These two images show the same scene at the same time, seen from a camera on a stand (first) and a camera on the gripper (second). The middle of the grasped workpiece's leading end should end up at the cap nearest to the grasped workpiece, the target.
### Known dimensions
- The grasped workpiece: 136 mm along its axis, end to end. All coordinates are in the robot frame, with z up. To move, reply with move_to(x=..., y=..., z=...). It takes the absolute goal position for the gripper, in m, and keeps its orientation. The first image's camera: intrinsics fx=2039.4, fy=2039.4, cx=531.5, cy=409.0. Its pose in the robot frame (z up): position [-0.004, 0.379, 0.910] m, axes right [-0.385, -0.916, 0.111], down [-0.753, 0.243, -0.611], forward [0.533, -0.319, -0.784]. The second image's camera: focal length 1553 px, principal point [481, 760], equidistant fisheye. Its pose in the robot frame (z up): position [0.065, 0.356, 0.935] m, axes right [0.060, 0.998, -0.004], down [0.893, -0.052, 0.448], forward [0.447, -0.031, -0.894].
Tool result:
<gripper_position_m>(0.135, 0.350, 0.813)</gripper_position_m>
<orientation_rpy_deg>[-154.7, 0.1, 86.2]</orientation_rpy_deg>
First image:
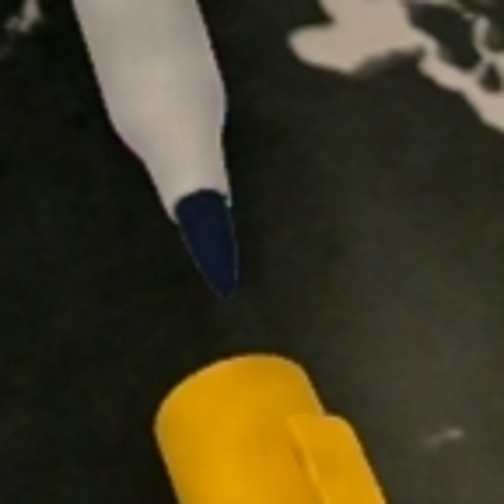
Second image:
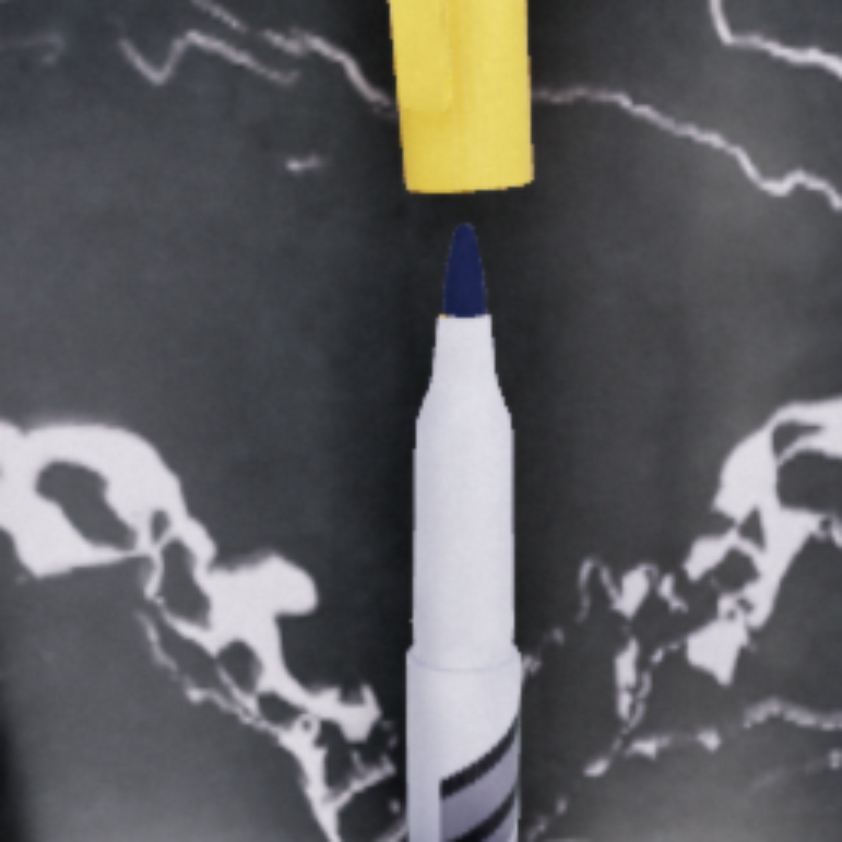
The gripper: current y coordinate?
0.350 m

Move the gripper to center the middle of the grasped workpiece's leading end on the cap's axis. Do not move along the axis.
move_to(x=0.135, y=0.350, z=0.804)
